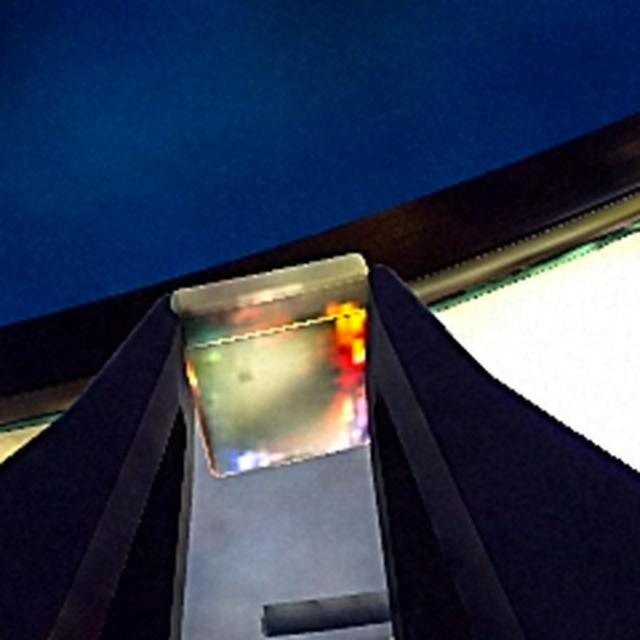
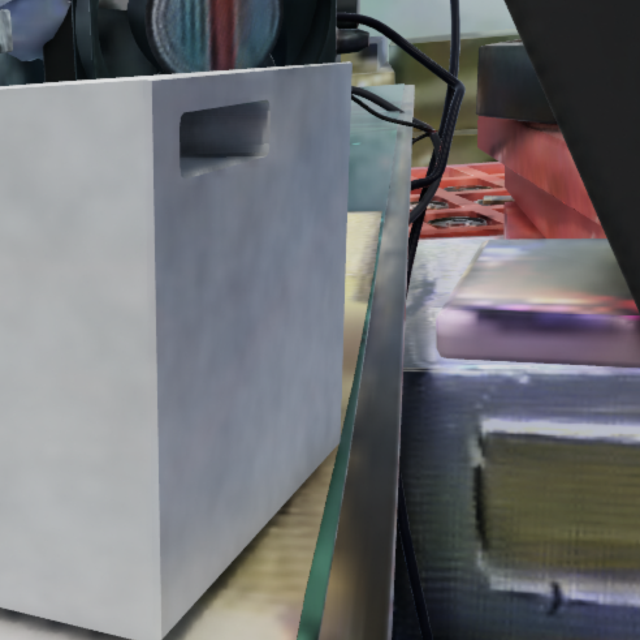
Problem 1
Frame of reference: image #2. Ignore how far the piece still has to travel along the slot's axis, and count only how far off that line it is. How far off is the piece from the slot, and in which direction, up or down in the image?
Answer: 15.2 mm down
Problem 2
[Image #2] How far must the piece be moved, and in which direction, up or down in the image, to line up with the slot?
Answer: 15.2 mm up
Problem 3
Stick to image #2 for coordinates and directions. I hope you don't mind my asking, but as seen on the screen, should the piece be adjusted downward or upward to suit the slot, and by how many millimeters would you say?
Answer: Upward, 15.2 mm
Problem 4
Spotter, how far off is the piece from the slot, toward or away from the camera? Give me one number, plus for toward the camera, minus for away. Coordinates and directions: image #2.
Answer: -7.1 mm
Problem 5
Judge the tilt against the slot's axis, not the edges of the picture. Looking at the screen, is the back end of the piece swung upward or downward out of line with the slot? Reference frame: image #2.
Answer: upward
